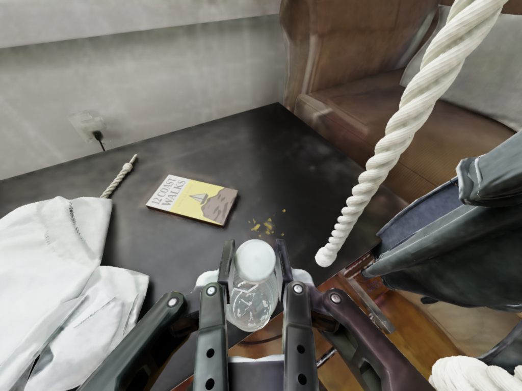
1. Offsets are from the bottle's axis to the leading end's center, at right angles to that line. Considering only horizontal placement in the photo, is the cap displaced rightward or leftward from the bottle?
It's displaced rightward.

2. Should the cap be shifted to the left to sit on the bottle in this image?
Yes

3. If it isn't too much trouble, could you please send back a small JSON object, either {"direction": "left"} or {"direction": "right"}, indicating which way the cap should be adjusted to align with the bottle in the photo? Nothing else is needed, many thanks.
{"direction": "left"}

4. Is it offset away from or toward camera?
Away

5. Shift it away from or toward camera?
Toward

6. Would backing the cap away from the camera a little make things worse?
Yes
